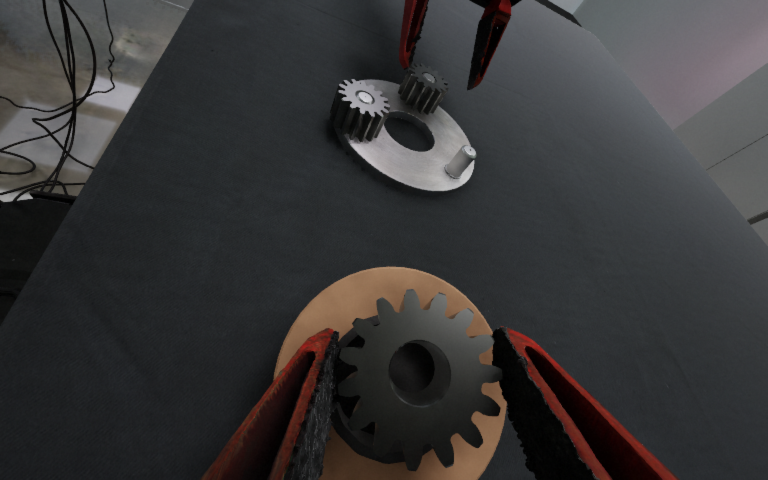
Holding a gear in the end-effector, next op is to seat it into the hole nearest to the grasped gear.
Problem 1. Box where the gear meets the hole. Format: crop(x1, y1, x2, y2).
crop(280, 220, 540, 480)
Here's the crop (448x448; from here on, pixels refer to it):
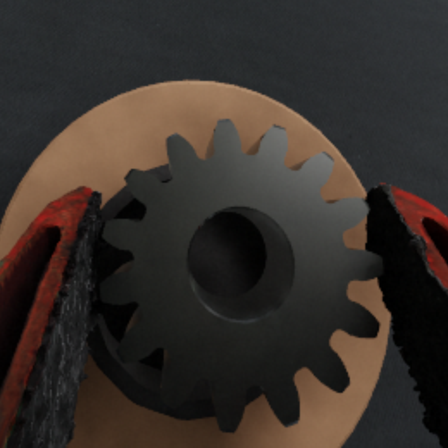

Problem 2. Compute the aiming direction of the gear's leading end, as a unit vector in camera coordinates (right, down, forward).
[0.00, 0.32, 0.95]

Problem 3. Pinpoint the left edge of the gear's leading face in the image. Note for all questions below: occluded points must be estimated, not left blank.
[114, 254]

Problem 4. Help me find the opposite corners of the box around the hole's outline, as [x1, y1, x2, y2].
[93, 173, 298, 399]

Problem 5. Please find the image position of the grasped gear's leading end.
[226, 253]

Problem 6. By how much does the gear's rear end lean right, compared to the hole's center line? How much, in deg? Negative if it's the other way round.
-7

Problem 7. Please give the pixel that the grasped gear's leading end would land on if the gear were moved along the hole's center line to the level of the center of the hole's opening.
[214, 246]

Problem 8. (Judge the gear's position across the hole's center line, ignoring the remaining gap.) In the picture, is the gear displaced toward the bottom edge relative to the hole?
No

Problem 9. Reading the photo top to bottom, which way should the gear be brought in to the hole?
Toward the bottom

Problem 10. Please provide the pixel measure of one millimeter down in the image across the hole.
5.3

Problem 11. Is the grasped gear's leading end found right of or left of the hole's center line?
right

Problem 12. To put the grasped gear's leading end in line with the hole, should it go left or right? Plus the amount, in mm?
left, 3.6 mm

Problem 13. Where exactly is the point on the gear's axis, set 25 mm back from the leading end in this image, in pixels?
[240, 262]

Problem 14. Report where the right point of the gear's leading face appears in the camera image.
[338, 252]

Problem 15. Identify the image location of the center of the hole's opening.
[197, 281]

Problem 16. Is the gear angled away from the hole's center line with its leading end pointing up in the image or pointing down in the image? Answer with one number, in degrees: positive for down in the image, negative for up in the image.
+4

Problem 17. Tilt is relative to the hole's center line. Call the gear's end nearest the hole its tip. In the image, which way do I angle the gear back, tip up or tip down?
Tip up
